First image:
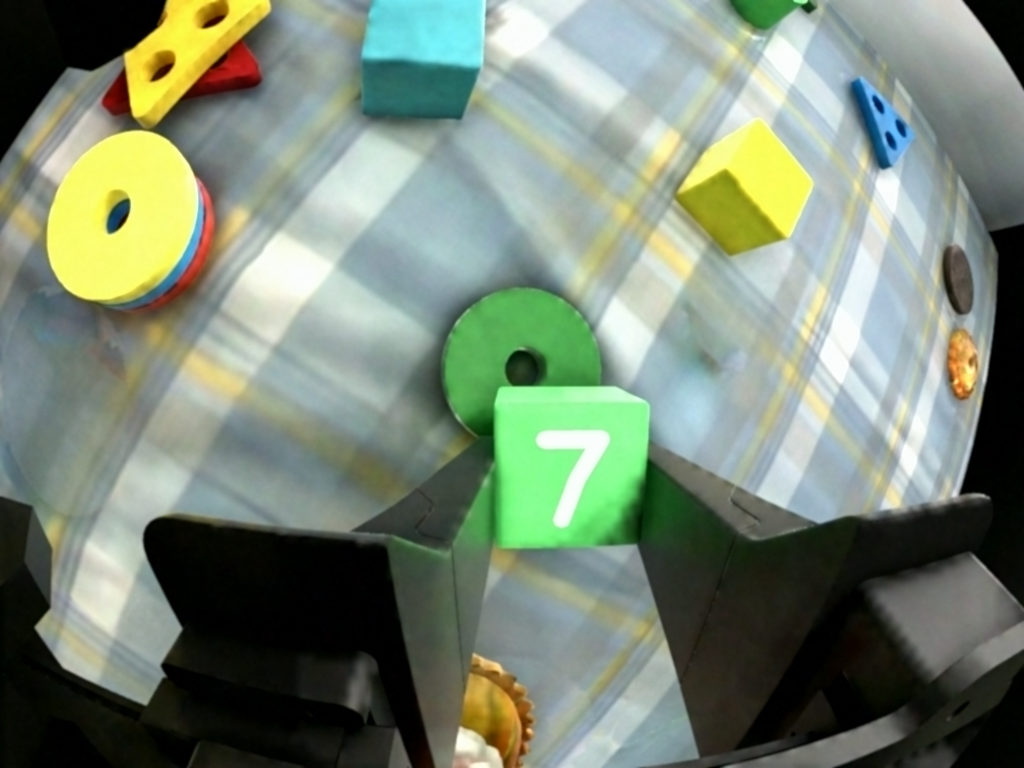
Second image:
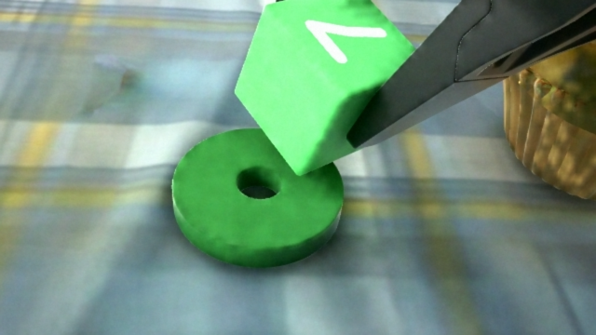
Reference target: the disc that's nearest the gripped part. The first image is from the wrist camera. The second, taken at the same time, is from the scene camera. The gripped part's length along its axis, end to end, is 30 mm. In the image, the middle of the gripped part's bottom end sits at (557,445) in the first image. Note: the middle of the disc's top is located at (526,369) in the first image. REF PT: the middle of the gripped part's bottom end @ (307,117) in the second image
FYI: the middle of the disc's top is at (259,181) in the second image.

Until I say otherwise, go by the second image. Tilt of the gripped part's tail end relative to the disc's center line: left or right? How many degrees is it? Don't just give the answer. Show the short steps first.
Leading end at (307,117)
30 mm back along its center line: (350,34)
If it were straight, that would be at (321,17)
The difference has a component of 30.4 px right
At about 4.3 px/mm, that's 30.4 / 4.3 = 7.1 mm
Its tail end leans asin(7.1 / 30) = 14° that way, so its leading end points left
=> 14 degrees right
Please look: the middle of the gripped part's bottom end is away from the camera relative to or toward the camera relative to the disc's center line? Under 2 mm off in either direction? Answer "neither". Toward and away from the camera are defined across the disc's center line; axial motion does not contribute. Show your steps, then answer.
The second image: leading end at (307,117), disc at (259,181)
The first image: leading end at (557,445), disc at (526,369)
Let g be the gap along the axis, d the offset away from the second image's camera, and s the offset to the right in the second image
s ≈ 10.9 mm
In the second image it looks 17.9 mm out along the axis: 0.72 g + 0.7 d - 0.03 s = 17.9
In the first image it looks 19.5 mm across the axis (down is positive): 0.7 d + 0.71 s = 19.5
Solving: g = 9.0 mm, d = 16.8 mm
=> away
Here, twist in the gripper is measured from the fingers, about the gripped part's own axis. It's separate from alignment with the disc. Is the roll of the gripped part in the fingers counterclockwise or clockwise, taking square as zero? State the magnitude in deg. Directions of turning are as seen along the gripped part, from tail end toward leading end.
1 degree counterclockwise
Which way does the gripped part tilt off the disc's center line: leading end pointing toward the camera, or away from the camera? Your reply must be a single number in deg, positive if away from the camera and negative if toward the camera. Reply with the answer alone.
9
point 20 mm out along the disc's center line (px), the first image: (552,368)
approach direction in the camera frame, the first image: [-0.27, -0.01, 0.96]
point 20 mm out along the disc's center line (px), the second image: (263,120)
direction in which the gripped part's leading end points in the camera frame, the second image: [-0.32, 0.58, 0.75]
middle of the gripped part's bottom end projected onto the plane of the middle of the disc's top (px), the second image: (304,143)
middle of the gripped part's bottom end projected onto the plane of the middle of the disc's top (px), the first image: (545,440)
